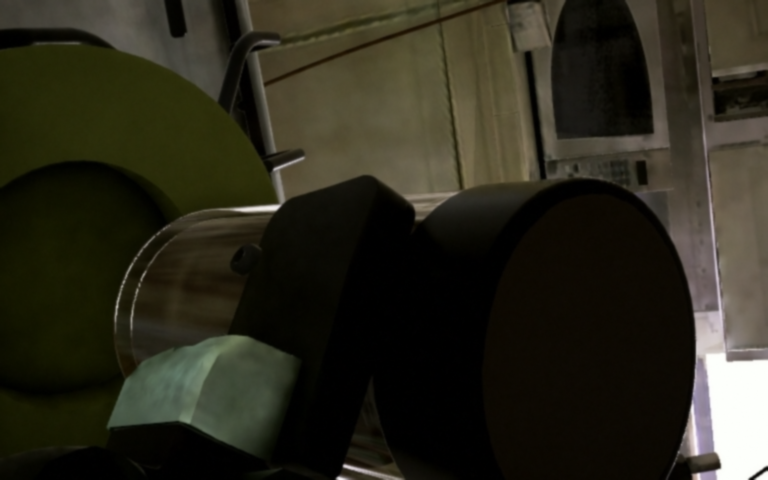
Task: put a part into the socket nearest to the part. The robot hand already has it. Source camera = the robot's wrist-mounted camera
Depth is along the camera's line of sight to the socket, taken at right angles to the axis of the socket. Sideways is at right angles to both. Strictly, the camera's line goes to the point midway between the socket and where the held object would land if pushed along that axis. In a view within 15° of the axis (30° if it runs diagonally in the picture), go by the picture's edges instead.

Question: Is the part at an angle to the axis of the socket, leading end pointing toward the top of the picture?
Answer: no
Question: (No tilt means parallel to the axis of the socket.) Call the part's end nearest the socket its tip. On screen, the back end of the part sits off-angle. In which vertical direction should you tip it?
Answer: Down
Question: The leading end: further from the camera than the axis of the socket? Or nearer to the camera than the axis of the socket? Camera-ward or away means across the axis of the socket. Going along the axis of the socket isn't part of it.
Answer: further
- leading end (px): [215, 320]
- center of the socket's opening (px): [83, 286]
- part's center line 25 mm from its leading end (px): [287, 328]
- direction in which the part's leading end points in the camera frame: [-0.65, 0.01, 0.76]
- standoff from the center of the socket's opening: 13.0 mm
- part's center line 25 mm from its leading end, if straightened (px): [279, 348]
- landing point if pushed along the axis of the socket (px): [186, 308]
